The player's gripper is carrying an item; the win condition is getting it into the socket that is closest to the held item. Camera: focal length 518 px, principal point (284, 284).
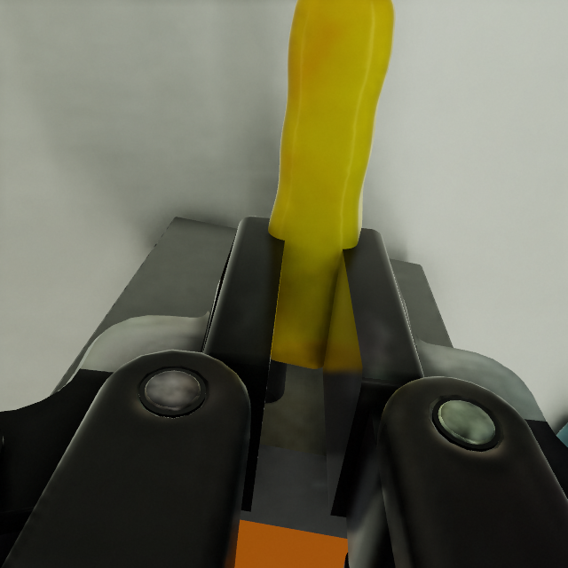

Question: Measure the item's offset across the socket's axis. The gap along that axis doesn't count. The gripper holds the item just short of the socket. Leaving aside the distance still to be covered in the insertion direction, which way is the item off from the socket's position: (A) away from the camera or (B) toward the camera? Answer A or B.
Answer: A

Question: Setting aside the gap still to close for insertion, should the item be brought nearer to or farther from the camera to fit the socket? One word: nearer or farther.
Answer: nearer

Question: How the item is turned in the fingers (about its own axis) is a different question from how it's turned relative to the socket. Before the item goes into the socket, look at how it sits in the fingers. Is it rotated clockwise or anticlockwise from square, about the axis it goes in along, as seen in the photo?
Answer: It's rotated clockwise from square.

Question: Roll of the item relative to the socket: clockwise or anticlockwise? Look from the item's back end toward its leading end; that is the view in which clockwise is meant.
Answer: Clockwise

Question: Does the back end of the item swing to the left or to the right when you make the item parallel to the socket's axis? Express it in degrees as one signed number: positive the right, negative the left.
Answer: 4

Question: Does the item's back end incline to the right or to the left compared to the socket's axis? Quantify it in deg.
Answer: Left, 4°

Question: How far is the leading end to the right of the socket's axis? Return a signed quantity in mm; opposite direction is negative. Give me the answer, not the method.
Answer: 9.1

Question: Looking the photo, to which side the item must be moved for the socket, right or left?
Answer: Left
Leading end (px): (298, 351)
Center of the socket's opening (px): (240, 367)
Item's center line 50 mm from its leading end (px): (347, 17)
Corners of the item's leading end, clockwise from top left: (274, 327), (334, 340), (325, 377), (258, 363)
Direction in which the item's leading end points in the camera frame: [-0.11, 0.88, 0.47]
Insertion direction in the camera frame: [-0.18, 0.86, 0.47]
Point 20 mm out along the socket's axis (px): (258, 264)

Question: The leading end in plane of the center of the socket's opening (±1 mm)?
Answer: No
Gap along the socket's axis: 5.0 mm
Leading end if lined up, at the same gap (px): (244, 343)
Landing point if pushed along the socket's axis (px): (292, 374)
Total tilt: 4°
